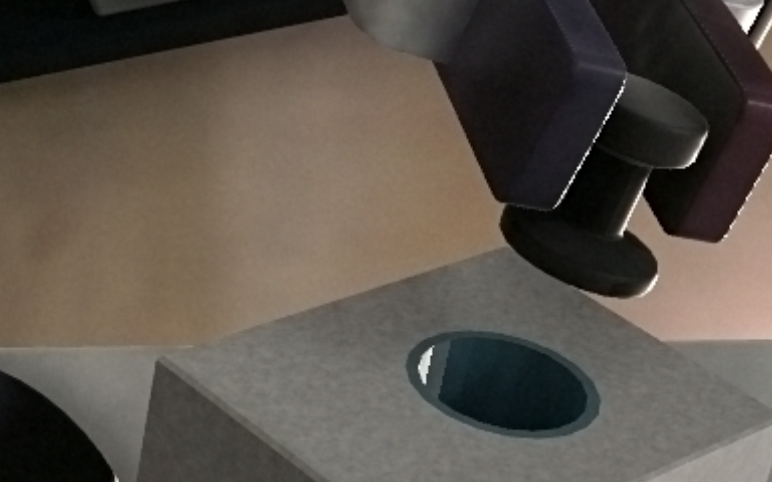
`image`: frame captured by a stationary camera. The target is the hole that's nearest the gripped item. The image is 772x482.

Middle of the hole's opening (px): x=502, y=382
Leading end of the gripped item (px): x=573, y=257
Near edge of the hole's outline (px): x=491, y=425
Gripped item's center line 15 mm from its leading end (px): x=623, y=149
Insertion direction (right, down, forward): [-0.14, 0.90, 0.42]
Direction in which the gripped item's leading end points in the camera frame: [-0.33, 0.87, 0.36]
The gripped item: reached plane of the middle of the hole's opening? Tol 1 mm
No
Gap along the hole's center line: 15.7 mm
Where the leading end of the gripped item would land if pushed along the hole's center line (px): x=546, y=367
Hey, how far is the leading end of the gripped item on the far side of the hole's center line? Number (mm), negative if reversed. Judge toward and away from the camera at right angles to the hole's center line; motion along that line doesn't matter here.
6.4
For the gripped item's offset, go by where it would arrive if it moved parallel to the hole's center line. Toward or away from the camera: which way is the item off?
Away from the camera
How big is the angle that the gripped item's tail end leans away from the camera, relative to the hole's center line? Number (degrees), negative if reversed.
6
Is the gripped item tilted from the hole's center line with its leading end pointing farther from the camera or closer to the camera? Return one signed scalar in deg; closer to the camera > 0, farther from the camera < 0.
6
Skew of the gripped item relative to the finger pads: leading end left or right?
Left
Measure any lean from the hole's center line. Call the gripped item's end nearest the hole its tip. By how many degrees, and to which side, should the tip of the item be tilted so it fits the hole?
10° to the right
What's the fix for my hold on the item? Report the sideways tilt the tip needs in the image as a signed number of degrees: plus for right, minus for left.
10°
